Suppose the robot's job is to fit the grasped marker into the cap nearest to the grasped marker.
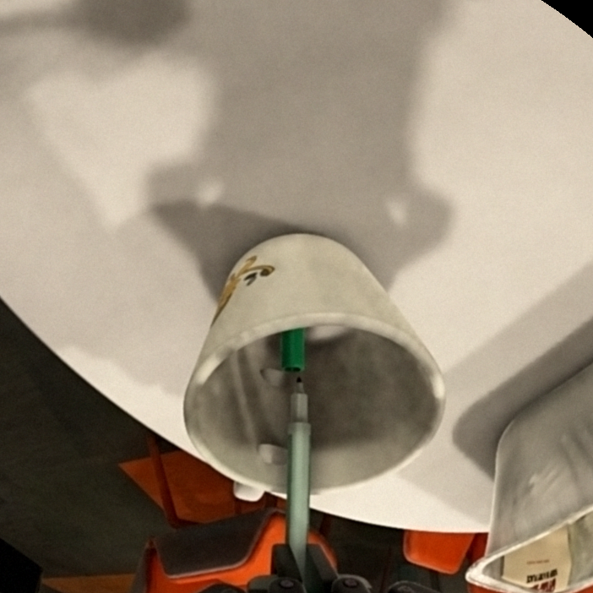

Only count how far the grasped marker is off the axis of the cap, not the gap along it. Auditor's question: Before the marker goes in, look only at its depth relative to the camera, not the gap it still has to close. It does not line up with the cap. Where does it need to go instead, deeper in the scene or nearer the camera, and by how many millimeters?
Nearer the camera, 2.6 mm

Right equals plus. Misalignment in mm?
2.9 mm

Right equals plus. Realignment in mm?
-2.9 mm
